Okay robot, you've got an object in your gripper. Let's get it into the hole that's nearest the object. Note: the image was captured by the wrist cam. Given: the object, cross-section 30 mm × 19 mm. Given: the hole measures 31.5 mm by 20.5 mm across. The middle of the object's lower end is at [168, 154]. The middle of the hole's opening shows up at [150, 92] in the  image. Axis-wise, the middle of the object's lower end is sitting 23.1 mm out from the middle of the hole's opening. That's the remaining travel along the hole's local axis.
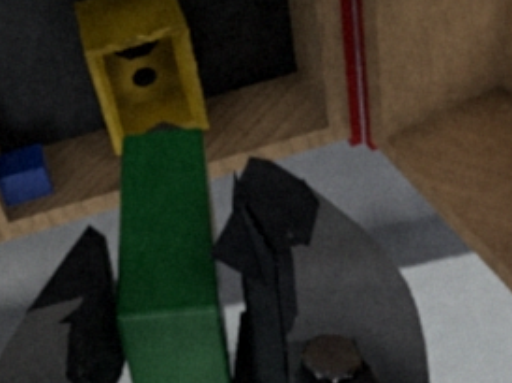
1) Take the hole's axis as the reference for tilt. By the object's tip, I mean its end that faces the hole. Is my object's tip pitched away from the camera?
Yes.

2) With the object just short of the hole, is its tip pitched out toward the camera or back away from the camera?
Back away from the camera

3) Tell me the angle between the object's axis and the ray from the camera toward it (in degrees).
42°

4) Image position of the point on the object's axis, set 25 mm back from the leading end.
[171, 232]

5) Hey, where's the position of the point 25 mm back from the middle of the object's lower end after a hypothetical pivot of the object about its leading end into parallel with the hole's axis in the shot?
[193, 234]

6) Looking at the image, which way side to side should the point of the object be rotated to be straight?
Left

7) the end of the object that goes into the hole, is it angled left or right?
right

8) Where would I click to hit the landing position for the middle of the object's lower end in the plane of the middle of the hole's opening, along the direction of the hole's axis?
[149, 94]

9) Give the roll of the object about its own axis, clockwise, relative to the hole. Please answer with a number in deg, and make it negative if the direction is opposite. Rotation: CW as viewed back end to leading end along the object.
4

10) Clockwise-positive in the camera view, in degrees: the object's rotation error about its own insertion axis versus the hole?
4°

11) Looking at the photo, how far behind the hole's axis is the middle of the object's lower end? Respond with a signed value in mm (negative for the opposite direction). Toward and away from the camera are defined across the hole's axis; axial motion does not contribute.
0.5
